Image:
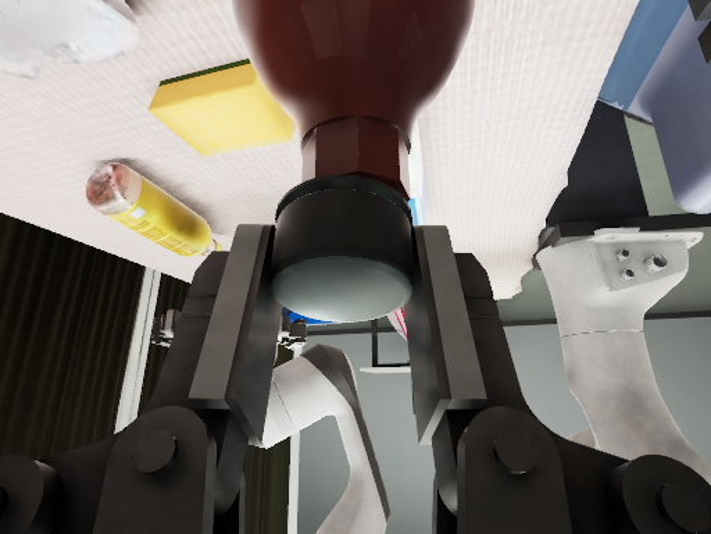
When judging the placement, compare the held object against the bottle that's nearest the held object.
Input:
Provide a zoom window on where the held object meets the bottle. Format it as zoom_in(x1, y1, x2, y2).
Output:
zoom_in(210, 120, 450, 360)
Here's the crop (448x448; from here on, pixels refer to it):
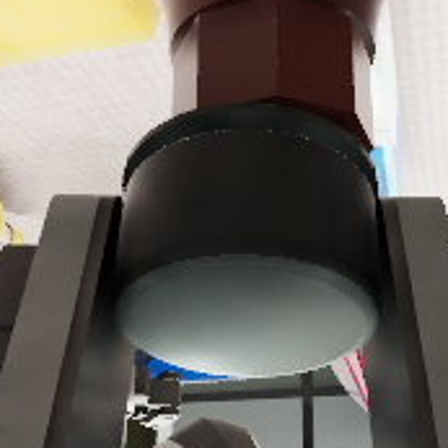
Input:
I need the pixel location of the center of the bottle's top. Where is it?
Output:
(273, 149)
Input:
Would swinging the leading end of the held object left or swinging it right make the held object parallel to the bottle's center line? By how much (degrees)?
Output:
Left, 1°
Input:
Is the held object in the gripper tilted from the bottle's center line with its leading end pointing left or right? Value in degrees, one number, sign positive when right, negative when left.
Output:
1
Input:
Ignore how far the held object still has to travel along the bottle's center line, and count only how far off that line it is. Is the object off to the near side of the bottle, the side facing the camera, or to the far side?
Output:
far
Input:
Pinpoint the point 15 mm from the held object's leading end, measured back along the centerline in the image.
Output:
(247, 304)
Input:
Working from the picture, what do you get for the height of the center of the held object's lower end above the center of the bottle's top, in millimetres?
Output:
5 mm
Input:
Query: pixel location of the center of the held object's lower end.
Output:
(250, 192)
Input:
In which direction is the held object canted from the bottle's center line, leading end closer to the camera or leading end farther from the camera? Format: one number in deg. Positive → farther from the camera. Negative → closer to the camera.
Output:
13
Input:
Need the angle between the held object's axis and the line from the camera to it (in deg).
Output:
53°
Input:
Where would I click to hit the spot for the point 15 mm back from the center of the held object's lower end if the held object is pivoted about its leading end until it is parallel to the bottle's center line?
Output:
(251, 315)
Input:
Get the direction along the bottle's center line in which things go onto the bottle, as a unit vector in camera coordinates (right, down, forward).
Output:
[-0.01, -0.95, 0.30]
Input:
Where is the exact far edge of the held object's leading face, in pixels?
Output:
(252, 259)
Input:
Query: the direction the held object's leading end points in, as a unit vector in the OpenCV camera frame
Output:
[0.01, -0.86, 0.51]
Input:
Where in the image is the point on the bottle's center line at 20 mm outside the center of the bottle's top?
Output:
(275, 314)
